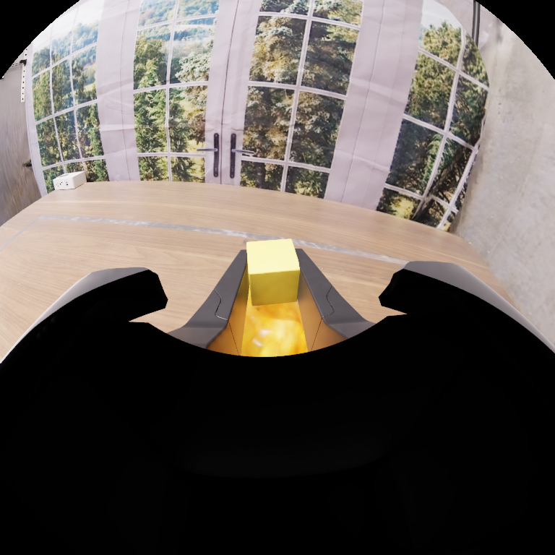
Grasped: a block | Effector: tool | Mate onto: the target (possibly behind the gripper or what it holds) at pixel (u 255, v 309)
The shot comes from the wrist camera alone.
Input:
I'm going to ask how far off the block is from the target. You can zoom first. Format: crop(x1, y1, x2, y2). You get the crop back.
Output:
crop(200, 240, 310, 350)
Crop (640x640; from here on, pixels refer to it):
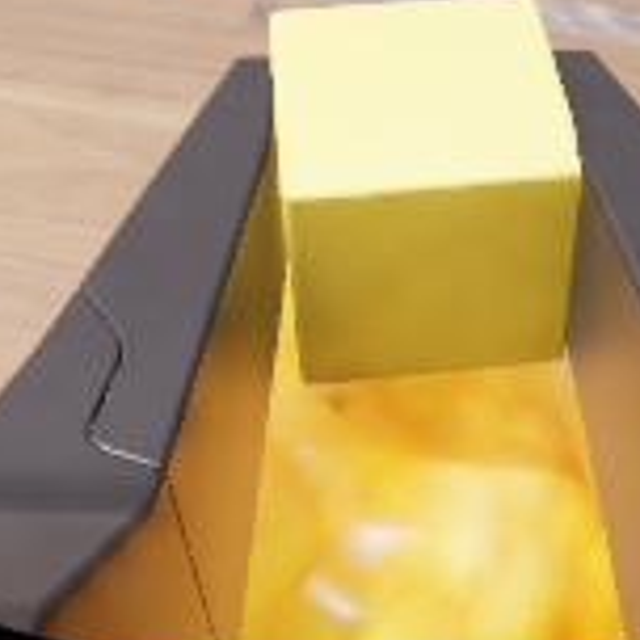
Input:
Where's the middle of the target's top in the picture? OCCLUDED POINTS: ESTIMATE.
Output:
(320, 405)
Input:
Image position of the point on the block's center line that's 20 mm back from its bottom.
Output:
(418, 124)
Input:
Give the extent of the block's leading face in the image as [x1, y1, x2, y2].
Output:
[286, 181, 566, 389]
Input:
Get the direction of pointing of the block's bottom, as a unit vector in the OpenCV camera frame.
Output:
[-0.02, 0.70, 0.71]
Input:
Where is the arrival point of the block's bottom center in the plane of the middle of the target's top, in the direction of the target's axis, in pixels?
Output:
(407, 353)
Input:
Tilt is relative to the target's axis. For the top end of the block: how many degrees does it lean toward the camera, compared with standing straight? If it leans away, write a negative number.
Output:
+6°
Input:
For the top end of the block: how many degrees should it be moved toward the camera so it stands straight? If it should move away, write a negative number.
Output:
-6°
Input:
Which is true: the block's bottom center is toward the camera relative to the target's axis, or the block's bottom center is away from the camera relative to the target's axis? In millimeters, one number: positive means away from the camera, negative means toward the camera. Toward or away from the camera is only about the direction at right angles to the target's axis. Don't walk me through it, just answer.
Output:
8.6
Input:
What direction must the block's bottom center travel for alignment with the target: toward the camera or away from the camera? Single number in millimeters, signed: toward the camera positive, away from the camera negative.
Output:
8.6
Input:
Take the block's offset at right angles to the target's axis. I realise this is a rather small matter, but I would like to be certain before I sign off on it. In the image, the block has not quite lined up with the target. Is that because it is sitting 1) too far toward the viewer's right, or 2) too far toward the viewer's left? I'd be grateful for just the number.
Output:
1
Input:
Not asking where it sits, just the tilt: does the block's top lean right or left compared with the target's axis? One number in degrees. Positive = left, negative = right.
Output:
6
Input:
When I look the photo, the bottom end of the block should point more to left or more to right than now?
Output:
left
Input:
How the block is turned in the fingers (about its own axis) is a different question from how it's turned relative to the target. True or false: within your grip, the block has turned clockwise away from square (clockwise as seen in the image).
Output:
False
